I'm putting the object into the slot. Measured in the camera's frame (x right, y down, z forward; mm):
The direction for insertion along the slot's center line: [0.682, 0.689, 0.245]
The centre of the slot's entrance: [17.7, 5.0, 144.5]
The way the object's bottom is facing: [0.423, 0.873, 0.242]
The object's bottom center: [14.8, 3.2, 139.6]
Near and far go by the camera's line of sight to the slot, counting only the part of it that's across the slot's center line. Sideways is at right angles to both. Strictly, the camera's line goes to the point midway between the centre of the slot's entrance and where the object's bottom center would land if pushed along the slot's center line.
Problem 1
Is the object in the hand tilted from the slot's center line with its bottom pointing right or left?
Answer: Left

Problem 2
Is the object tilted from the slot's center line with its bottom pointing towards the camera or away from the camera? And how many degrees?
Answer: Towards, 0.6°

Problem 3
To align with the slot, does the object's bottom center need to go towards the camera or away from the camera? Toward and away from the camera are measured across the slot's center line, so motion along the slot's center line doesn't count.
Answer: Away
